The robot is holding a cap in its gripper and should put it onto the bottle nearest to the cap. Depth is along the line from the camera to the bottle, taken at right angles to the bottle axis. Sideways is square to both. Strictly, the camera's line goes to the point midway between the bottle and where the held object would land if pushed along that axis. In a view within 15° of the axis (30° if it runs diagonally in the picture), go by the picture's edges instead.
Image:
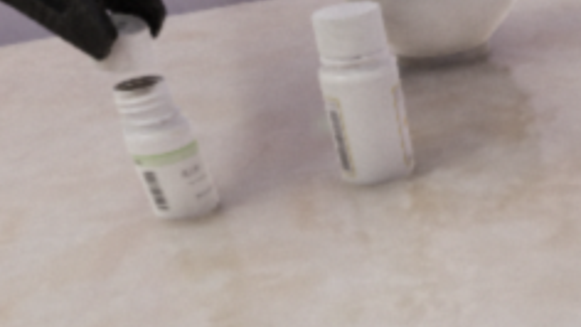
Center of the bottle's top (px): (138, 83)
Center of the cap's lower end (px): (124, 60)
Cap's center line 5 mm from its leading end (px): (119, 45)
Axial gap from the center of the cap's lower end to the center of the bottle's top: 7.5 mm
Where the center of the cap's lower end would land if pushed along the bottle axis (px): (133, 83)
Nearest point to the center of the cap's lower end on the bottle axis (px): (129, 60)

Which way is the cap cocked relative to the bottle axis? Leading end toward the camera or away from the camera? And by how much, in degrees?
Away, 8°

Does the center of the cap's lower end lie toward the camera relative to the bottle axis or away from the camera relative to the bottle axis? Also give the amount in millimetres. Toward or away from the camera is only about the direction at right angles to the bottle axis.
Unclear from this view: somewhere between 0.0 mm and 18.0 mm away. A closer look or another angle would help.

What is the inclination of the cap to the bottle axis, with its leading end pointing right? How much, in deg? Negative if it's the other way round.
-6

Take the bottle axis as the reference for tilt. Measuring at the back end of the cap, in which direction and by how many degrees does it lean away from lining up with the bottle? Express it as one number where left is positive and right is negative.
-6°
